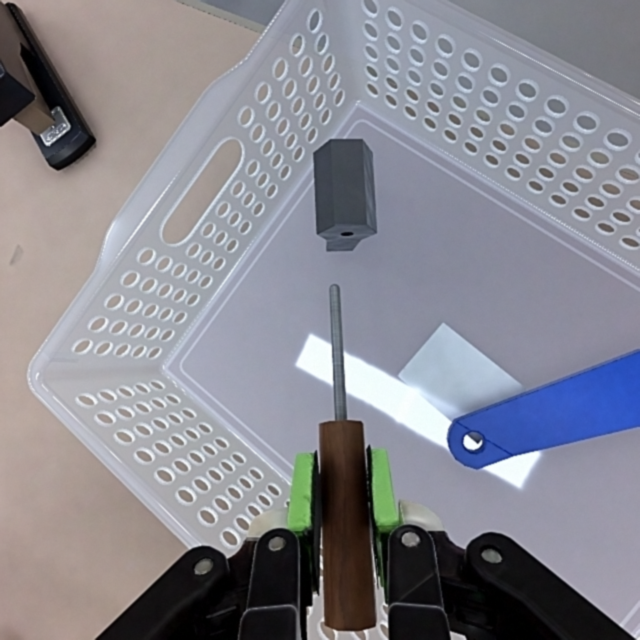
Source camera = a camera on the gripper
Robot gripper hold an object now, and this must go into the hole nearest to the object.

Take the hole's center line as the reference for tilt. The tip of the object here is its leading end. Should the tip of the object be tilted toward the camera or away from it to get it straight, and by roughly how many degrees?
Toward the camera, 17°
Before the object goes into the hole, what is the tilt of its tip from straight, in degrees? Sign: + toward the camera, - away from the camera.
-17°
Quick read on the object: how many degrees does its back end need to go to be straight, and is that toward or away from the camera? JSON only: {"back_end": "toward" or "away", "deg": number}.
{"back_end": "away", "deg": 17}
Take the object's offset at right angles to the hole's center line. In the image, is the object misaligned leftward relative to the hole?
Yes
